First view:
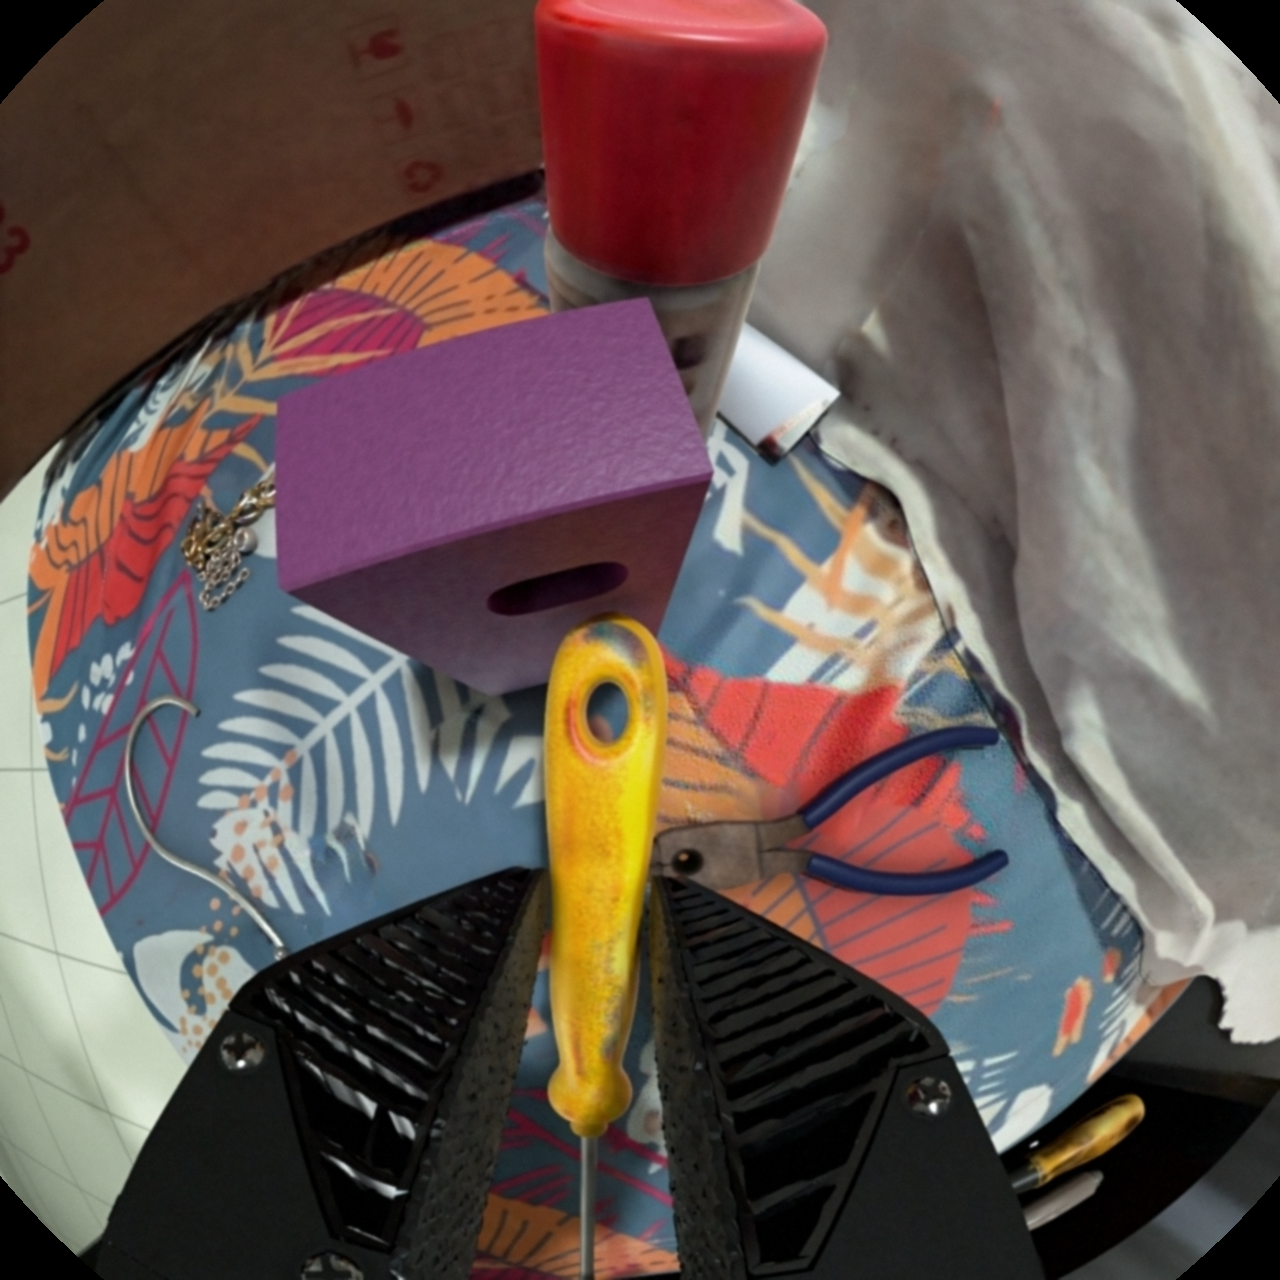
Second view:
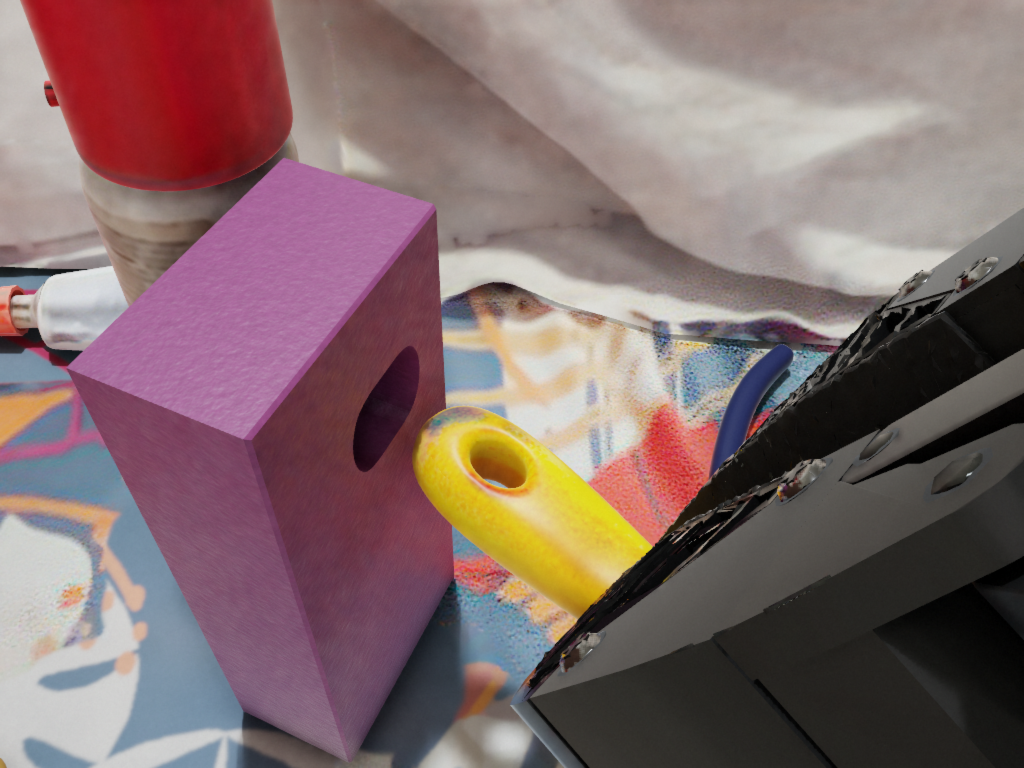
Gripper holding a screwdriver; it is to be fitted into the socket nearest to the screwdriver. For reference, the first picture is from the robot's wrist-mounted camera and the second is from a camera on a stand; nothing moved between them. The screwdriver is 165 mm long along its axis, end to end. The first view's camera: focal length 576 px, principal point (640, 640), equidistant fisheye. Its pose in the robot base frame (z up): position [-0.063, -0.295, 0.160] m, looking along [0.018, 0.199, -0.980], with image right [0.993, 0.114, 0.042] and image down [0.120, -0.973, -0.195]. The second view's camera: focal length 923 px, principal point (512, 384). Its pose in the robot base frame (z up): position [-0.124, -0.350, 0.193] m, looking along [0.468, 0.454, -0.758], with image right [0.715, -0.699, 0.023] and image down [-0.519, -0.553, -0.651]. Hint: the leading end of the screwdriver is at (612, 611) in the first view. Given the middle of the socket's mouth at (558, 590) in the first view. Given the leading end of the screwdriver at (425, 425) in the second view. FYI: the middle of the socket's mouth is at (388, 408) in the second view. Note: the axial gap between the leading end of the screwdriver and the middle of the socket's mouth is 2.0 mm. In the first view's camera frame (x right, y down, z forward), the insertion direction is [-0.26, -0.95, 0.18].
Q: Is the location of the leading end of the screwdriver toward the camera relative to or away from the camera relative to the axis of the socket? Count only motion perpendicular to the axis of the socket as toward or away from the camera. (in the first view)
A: Away
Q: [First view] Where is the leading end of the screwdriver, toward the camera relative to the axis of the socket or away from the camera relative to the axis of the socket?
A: Away
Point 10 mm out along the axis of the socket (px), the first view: (574, 658)
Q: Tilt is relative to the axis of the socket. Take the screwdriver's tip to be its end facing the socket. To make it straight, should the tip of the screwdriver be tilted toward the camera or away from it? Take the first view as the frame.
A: The tip should be tilted 4° away from the camera.
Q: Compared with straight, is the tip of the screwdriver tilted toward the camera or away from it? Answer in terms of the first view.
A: The tip is tilted 4° toward the camera.
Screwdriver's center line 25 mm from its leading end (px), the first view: (603, 768)
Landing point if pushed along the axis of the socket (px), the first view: (609, 599)
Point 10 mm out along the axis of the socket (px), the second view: (446, 430)
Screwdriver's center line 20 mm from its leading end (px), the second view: (513, 498)
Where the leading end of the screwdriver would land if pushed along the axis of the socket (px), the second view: (414, 421)
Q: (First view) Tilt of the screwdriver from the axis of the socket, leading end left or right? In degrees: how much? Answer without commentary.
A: 18° right
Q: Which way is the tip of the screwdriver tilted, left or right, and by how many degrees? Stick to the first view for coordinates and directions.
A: Right, 18 degrees
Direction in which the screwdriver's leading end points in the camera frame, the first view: [0.05, -0.99, 0.12]
